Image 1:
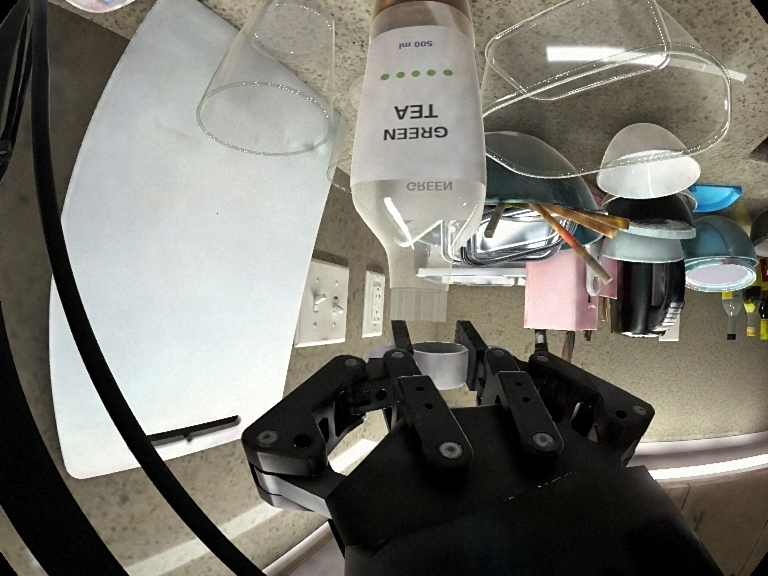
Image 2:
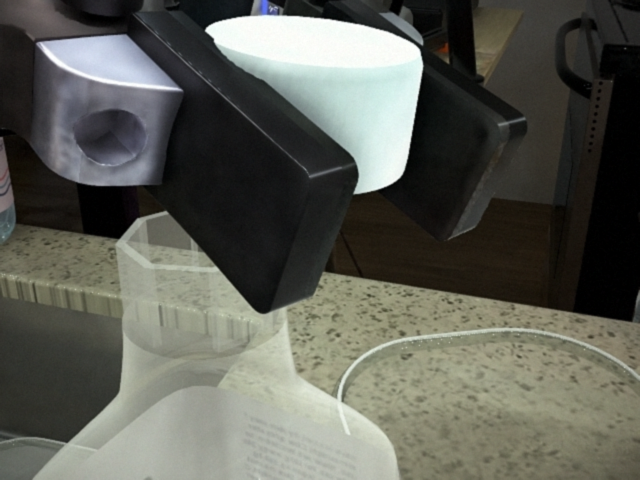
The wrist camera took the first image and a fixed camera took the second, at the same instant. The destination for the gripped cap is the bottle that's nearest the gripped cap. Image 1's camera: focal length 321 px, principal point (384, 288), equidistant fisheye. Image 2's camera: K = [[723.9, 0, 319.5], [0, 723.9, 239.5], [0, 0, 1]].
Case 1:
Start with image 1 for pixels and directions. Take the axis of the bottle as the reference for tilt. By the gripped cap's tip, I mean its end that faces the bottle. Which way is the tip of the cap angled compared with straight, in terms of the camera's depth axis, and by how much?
Toward the camera, 5°
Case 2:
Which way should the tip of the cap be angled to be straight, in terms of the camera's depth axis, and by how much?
Away from the camera, 5°
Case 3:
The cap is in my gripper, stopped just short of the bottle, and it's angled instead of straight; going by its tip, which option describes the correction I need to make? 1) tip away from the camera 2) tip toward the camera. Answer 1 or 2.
1
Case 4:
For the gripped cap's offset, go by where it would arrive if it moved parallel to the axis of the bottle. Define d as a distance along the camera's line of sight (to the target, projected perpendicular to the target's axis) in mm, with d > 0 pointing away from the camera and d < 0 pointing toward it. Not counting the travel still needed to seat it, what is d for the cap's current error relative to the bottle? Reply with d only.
11.8
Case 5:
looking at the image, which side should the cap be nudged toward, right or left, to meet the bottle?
left
